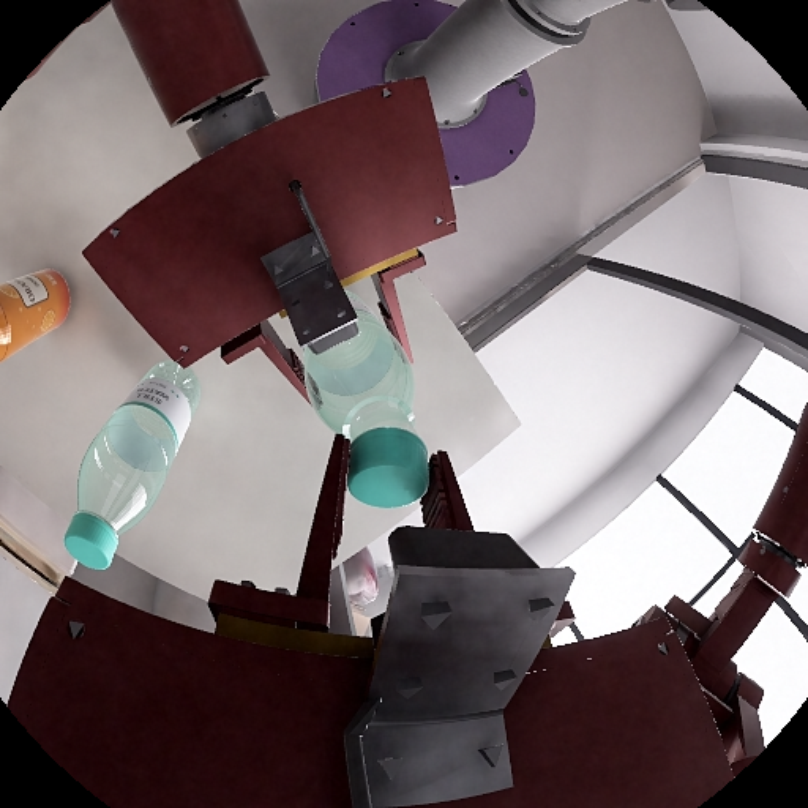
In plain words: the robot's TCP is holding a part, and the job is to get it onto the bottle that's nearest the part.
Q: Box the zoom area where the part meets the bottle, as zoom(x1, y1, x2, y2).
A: zoom(310, 380, 470, 540)
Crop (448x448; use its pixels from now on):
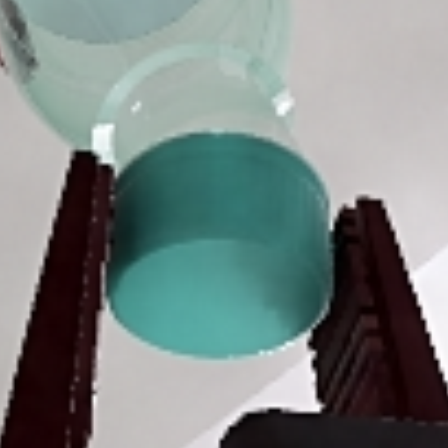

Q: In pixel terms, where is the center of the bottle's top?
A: (196, 138)

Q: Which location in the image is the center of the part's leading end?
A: (218, 209)

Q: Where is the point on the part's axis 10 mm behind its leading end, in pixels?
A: (218, 262)

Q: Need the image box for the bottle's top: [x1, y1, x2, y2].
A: [94, 45, 294, 222]

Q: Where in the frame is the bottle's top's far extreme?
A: (226, 213)

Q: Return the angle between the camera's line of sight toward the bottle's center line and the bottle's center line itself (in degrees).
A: 35

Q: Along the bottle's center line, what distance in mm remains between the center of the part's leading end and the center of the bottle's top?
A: 16.0 mm

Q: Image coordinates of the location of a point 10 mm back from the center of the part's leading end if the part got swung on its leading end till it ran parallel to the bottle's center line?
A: (235, 250)

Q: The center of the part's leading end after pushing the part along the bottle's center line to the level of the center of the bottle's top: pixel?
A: (195, 151)

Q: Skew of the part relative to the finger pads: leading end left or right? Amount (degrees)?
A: 1 deg left

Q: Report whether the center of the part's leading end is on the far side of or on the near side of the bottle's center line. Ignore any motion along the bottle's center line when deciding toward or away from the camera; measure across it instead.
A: Far side

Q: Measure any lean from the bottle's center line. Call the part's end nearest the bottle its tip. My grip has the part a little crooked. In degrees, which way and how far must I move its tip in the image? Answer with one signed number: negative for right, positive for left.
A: 17°

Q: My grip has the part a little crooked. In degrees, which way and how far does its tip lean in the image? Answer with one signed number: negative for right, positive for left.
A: -17°

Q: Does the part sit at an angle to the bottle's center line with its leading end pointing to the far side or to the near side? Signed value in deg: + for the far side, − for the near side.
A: -8

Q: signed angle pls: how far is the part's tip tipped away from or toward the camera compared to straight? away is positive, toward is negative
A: -8°

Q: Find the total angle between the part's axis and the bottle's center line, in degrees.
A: 18
